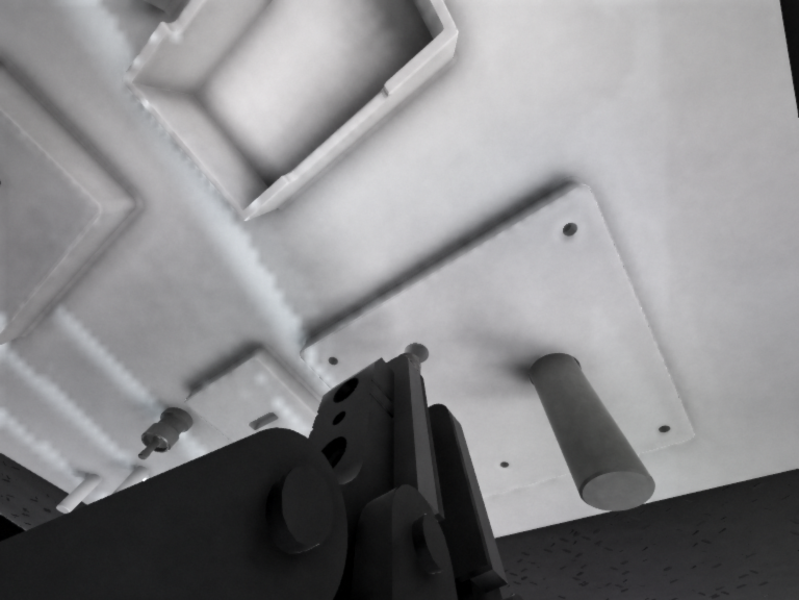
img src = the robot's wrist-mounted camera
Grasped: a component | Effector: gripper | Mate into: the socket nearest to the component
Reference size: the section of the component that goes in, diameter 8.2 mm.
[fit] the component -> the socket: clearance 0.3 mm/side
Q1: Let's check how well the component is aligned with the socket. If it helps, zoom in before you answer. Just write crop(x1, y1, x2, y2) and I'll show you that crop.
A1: crop(350, 300, 460, 410)
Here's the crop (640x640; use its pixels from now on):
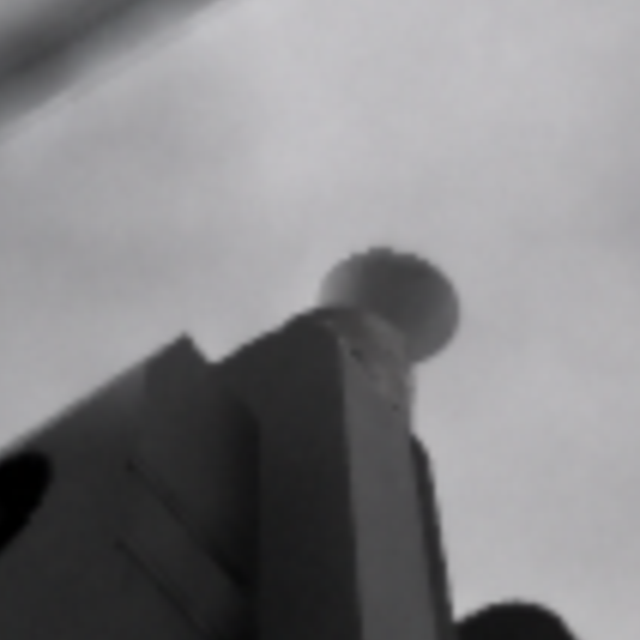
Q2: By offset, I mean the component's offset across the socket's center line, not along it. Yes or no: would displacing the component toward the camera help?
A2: No
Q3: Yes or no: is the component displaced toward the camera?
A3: Yes
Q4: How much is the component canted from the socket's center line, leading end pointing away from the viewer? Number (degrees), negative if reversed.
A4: 2
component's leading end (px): [338, 366]
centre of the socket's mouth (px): [386, 310]
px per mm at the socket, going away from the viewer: 12.9
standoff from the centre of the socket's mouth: 13.8 mm
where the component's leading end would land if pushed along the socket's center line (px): [356, 222]
